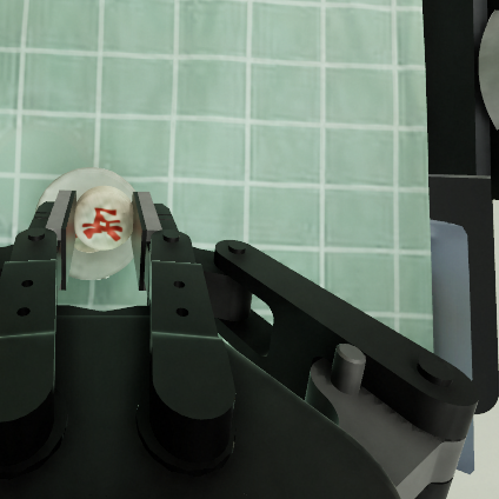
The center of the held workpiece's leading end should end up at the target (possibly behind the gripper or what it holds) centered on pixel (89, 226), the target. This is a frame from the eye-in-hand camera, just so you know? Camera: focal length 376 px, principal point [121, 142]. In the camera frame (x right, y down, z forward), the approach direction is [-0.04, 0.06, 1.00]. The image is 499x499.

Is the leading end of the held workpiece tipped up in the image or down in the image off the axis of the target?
Up
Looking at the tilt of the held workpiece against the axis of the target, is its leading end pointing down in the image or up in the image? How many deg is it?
Up, 15°
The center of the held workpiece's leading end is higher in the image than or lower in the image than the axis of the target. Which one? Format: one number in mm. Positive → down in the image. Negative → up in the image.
-8.3
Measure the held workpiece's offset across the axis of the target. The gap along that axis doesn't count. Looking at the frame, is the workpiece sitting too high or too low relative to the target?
Too high
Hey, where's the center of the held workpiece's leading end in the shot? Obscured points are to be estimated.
[104, 212]
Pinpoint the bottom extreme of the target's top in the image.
[89, 253]
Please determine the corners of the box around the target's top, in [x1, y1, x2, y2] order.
[63, 199, 115, 252]
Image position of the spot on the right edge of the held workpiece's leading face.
[133, 212]
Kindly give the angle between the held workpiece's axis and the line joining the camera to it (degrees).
22°
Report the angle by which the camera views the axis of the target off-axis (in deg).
9°
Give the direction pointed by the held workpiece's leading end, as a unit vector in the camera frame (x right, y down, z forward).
[-0.04, -0.20, 0.98]
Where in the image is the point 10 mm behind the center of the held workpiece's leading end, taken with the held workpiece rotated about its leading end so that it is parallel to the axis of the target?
[103, 215]
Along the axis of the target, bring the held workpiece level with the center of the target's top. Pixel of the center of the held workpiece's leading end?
[104, 208]
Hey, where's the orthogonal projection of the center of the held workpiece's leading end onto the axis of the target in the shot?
[87, 232]
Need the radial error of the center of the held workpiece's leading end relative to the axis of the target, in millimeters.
10.7 mm
